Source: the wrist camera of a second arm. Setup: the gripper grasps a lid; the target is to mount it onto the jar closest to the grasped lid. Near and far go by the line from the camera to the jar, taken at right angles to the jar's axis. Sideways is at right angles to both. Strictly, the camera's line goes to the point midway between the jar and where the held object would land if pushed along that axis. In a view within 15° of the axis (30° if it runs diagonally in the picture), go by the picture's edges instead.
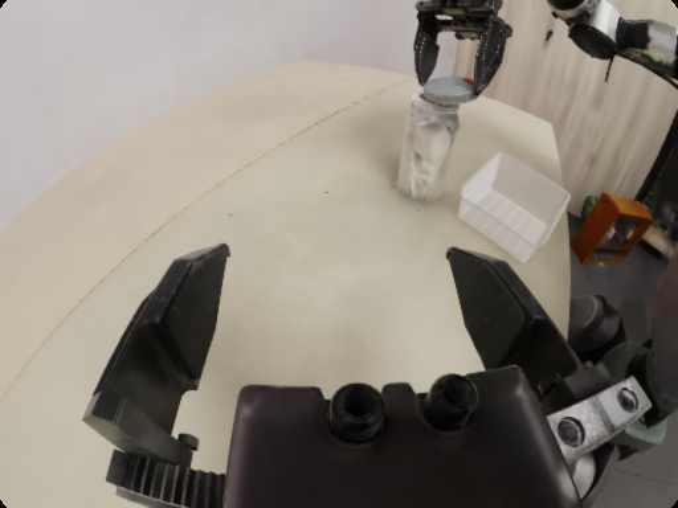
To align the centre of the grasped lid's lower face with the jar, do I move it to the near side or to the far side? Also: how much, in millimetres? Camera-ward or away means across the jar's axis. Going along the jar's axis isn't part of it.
Can't tell exactly from this view: somewhere between 6 mm to the near side and 15 mm to the far side. A closer look or another angle would help.
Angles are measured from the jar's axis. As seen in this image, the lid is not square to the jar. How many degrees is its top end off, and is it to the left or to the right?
16 degrees, to the left
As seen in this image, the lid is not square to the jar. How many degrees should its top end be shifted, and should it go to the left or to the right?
16 degrees, to the right
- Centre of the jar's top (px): [436, 98]
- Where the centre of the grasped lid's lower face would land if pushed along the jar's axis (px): [449, 104]
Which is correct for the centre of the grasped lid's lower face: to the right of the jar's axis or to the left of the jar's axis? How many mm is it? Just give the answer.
Right, 13 mm
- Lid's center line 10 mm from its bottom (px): [450, 83]
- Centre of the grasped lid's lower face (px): [451, 93]
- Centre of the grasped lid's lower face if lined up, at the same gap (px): [438, 88]
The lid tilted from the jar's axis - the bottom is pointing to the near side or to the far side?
Far side
